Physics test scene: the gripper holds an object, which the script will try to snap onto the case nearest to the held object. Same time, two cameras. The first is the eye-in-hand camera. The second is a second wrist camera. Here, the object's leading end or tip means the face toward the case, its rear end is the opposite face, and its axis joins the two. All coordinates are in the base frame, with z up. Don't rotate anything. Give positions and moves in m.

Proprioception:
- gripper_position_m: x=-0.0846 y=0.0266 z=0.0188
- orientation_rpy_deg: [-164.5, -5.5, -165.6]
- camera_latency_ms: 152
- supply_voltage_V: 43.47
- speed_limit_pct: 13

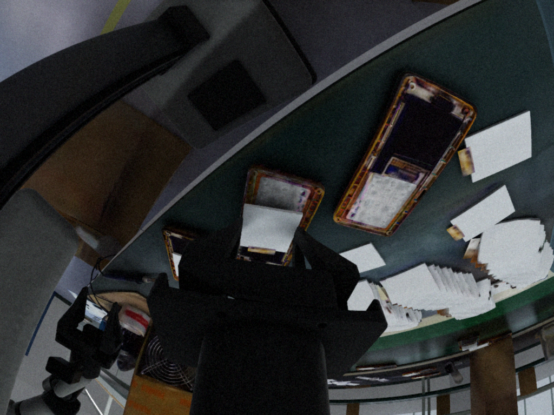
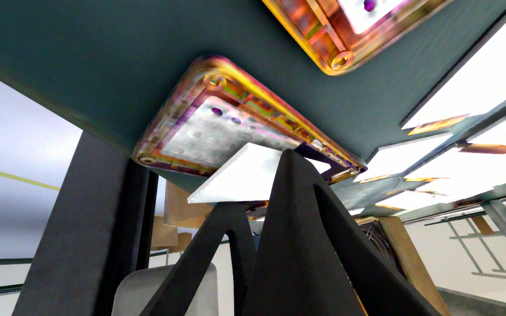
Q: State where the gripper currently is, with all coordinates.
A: x=-0.0846 y=0.0266 z=0.0188
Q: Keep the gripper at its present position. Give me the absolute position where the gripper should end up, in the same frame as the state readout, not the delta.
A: x=-0.0846 y=0.0266 z=0.0188
